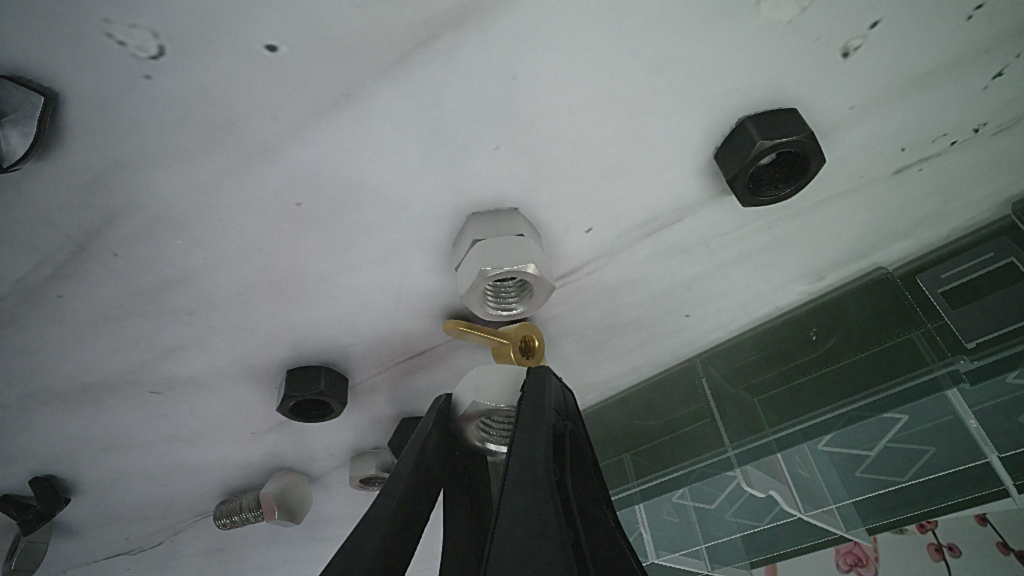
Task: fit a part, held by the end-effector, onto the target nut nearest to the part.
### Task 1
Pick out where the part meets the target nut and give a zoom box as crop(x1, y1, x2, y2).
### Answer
crop(380, 250, 620, 490)
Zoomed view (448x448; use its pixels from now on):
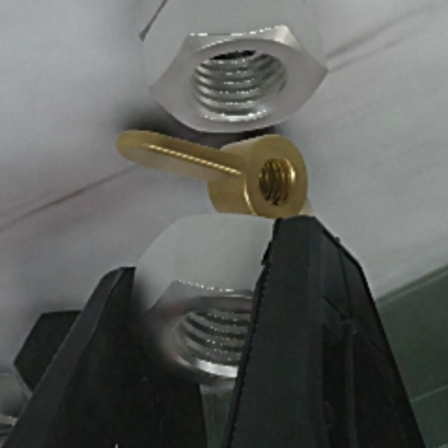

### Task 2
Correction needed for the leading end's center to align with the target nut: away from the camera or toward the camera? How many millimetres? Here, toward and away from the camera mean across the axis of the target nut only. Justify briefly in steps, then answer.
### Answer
Leading end at [235, 265], target nut at [241, 88]
Gap along the axis ≈ 26.6 mm
Pushed straight on, it lands at [214, 105]
Its miss has a component of 13.6 px away from the camera
Scale that way ≈ 4.07 px/mm
Offset = 13.6 / 4.07 = 3.3 mm
Answer: 3.3 mm toward

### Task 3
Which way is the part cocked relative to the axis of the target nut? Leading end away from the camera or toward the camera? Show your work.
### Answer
Leading end at [235, 265]
10 mm back along its center line: [230, 330]
If it were straight, that would be at [245, 334]
The difference has a component of 4.3 px toward the camera
At about 3.38 px/mm, that's 4.3 / 3.38 = 1.3 mm
Its back end leans asin(1.3 / 10) = 7° that way, so its leading end points away from the camera
Answer: Away

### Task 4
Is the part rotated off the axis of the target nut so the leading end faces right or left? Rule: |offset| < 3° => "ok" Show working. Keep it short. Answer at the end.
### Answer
Leading end at [235, 265]
10 mm back along its center line: [230, 330]
If it were straight, that would be at [245, 334]
The difference has a component of 14.2 px left
At about 7.86 px/mm, that's 14.2 / 7.86 = 1.8 mm
Its back end leans asin(1.8 / 10) = 10° that way, so its leading end points right
Answer: Right
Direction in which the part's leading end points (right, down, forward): [0.06, -0.71, 0.70]
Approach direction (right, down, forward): [-0.13, -0.78, 0.62]
